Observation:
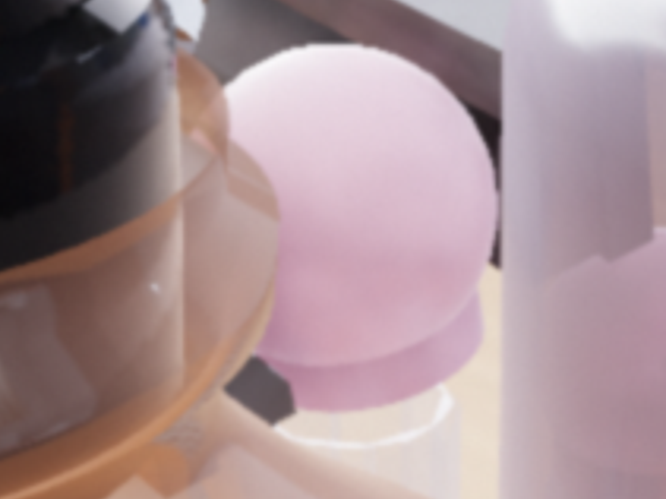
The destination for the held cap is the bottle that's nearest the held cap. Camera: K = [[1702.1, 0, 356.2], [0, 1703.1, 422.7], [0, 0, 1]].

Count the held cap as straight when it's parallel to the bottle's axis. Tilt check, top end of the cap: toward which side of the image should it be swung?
Right

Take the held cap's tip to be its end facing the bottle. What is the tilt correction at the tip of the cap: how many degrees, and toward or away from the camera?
6° toward the camera

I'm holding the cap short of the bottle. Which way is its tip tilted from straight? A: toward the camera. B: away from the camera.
B

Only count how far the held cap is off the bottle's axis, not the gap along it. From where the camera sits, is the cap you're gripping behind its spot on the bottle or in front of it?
Behind

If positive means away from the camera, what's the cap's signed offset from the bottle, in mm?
+1.1 mm
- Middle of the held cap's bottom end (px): (370, 348)
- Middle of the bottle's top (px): (349, 400)
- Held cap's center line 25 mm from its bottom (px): (300, 67)
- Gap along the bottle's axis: 4.3 mm
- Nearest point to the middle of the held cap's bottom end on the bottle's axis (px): (349, 354)
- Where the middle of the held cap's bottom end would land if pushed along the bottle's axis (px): (371, 394)
